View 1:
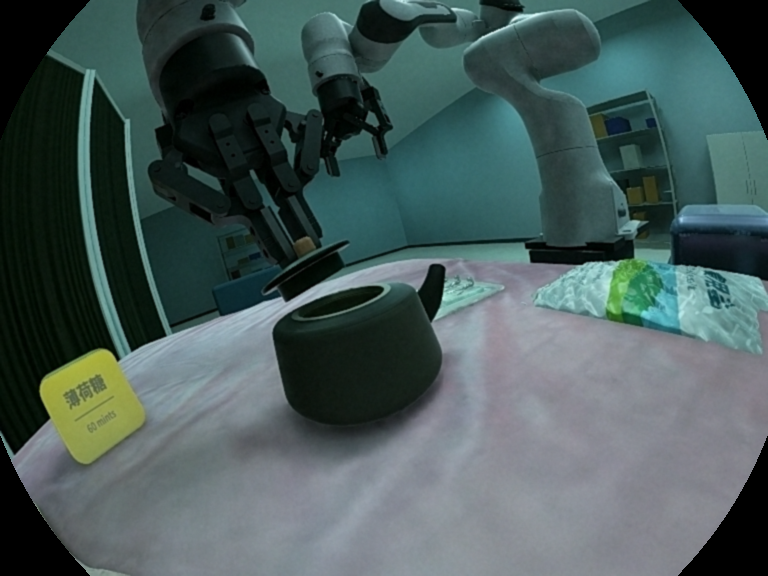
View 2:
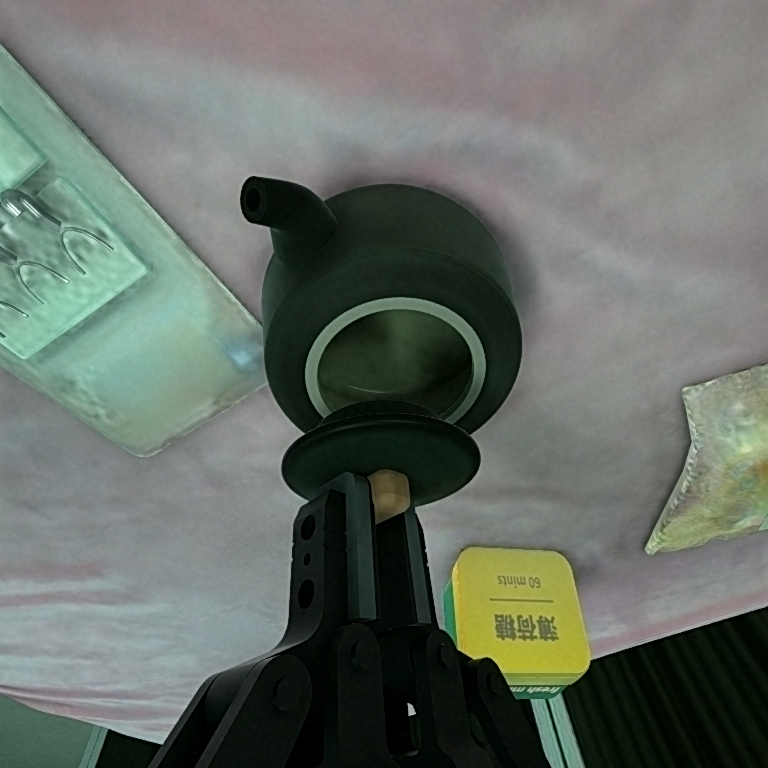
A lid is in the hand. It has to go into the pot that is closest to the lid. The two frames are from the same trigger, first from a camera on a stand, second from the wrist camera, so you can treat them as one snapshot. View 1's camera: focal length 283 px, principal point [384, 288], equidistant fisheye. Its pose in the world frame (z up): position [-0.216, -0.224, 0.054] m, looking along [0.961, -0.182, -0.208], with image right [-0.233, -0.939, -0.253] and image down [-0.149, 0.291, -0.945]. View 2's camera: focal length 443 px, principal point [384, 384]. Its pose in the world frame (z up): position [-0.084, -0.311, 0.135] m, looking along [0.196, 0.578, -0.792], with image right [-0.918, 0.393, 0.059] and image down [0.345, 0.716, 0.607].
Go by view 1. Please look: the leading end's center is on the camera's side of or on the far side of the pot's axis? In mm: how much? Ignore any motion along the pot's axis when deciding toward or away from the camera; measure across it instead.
11 mm to the far side

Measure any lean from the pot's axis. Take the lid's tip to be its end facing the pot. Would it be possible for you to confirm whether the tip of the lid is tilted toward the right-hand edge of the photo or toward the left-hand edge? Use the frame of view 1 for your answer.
It is tilted toward the right-hand edge.

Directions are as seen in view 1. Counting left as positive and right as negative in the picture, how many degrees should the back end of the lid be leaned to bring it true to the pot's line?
-14°

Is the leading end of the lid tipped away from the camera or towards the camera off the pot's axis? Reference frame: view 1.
towards
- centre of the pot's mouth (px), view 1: [340, 300]
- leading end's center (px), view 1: [315, 284]
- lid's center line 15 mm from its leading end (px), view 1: [303, 262]
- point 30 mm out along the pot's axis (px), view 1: [325, 248]
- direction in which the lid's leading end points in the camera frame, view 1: [0.49, 0.86, 0.15]
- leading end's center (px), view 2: [379, 437]
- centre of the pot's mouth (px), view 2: [396, 379]
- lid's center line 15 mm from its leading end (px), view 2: [382, 480]
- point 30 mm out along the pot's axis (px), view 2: [405, 446]
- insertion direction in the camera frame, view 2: [-0.06, -0.61, 0.79]
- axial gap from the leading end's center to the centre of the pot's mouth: 11 mm
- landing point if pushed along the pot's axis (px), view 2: [378, 414]
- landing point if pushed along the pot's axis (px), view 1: [321, 301]
